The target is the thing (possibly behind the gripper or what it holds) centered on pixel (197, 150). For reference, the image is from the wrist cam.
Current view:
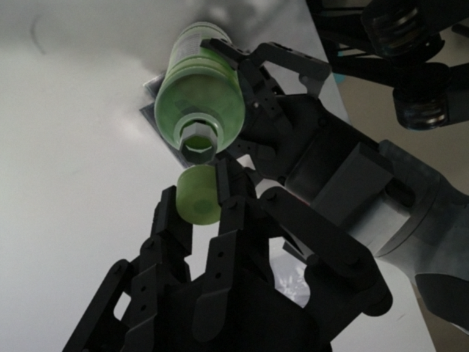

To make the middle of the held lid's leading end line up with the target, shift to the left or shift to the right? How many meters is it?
left, 0.004 m
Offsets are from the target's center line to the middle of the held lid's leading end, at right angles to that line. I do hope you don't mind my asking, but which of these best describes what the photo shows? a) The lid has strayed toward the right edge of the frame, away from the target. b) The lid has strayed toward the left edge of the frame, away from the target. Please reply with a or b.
a
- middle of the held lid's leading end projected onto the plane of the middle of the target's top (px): (203, 160)
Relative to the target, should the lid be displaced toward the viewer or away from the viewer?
Toward the viewer
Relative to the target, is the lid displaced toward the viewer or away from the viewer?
Away from the viewer
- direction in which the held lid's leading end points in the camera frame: [-0.08, -0.59, 0.80]
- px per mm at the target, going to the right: 1.6
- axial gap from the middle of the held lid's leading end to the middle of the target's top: 0.027 m
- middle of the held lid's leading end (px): (202, 186)
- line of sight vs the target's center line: 31°
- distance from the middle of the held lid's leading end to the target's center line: 0.008 m
